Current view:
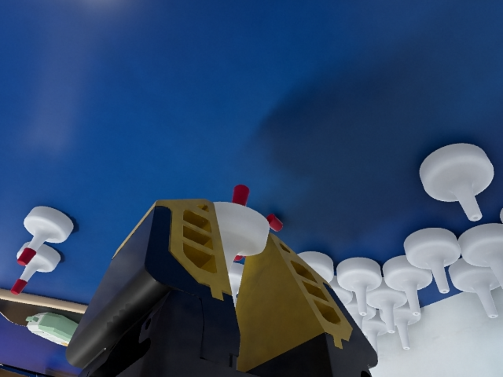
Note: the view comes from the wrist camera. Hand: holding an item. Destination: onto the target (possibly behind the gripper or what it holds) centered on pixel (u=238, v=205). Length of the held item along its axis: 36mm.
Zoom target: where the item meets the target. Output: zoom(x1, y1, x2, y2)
zoom(190, 170, 310, 290)
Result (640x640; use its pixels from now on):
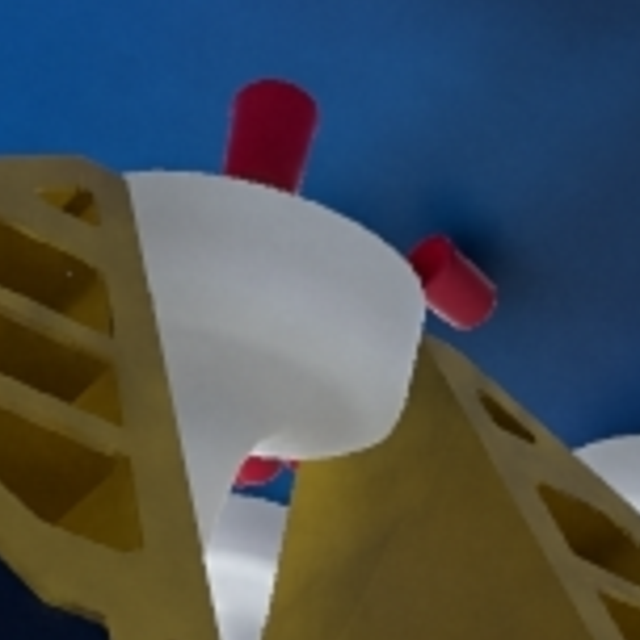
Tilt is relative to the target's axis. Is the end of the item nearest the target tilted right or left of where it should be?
right
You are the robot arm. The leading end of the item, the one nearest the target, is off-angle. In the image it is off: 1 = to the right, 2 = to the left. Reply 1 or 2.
1
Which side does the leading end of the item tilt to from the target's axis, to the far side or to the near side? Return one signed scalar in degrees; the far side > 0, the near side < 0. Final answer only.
-15
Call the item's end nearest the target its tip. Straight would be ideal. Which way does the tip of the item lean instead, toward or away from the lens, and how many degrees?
Toward the lens, 15°
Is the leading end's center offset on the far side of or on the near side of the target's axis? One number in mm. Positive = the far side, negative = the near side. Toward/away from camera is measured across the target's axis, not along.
-2
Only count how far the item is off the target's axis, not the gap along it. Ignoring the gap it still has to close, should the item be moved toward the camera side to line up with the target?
No
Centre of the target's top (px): (259, 191)
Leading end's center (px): (243, 266)
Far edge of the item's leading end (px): (231, 336)
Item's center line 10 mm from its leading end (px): (213, 372)
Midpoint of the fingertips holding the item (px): (224, 286)
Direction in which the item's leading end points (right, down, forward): [0.23, -0.83, 0.50]
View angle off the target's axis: 48 deg
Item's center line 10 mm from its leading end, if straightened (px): (224, 359)
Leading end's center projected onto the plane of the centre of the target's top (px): (262, 177)
